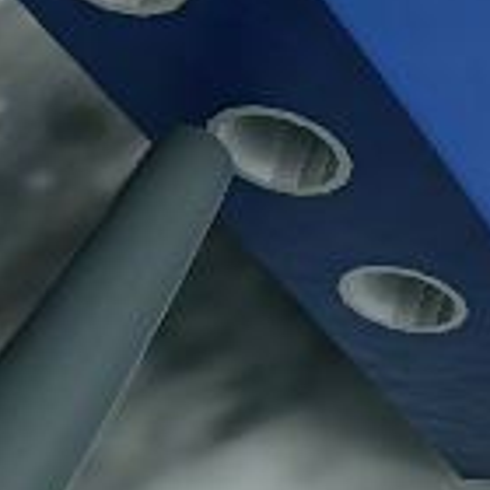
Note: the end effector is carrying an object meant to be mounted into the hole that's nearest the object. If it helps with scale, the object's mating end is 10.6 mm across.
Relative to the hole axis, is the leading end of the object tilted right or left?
Right

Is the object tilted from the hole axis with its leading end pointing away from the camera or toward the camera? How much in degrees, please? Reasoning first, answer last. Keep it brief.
If it were straight, the object would be seen about 61° from end-on
It's seen about 48° from end-on
Its rear end leans 61 - 48 = 13° toward the camera, so its leading end points away from the camera
So: 13° away
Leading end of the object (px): [193, 157]
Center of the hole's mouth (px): [277, 152]
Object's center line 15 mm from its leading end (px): [119, 280]
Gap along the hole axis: 3.6 mm
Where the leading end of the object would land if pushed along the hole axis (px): [207, 123]
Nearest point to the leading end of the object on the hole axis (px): [265, 186]
